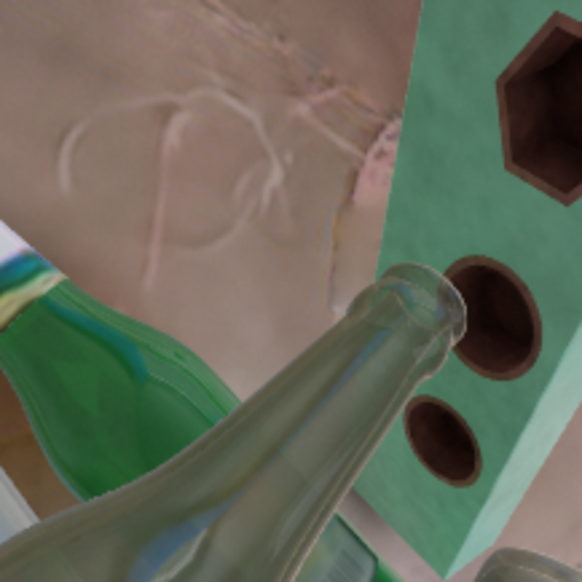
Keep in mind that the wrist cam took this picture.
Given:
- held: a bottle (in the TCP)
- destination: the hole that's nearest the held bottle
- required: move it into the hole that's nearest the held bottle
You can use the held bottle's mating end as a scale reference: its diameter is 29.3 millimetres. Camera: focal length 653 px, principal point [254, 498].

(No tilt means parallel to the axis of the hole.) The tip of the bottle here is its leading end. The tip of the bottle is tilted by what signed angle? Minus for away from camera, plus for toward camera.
+4°

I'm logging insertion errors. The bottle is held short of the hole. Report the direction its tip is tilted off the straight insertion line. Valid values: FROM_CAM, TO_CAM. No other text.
TO_CAM

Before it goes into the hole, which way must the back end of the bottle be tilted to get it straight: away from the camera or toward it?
The back end must be tilted 4° toward the camera.

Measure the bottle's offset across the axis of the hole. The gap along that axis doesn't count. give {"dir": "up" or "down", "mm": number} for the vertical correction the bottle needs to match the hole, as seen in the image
{"dir": "down", "mm": 13}

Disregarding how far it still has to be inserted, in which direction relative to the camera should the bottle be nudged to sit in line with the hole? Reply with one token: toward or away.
away

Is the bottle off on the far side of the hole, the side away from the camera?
No

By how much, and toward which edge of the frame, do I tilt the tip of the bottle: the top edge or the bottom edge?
16° toward the bottom edge
